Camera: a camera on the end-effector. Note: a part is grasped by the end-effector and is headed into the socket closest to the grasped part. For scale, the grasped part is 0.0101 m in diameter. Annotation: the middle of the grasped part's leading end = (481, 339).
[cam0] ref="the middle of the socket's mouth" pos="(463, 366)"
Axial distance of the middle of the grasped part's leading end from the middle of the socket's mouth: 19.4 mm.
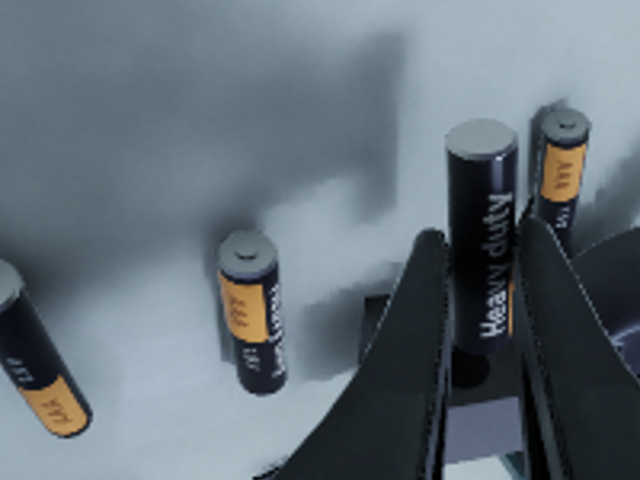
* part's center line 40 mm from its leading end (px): (482, 160)
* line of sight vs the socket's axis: 31 degrees
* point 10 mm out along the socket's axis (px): (472, 341)
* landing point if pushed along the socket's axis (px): (463, 388)
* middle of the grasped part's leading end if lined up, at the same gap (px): (481, 315)

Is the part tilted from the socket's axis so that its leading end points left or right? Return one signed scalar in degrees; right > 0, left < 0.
11

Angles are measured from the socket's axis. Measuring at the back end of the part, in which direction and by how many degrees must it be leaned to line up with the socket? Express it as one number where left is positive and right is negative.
-11°

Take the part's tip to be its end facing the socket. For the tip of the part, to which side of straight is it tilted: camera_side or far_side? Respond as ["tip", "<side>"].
["tip", "camera_side"]

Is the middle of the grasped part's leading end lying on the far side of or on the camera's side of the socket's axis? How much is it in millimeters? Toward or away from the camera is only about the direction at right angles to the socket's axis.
camera's side, 5 mm
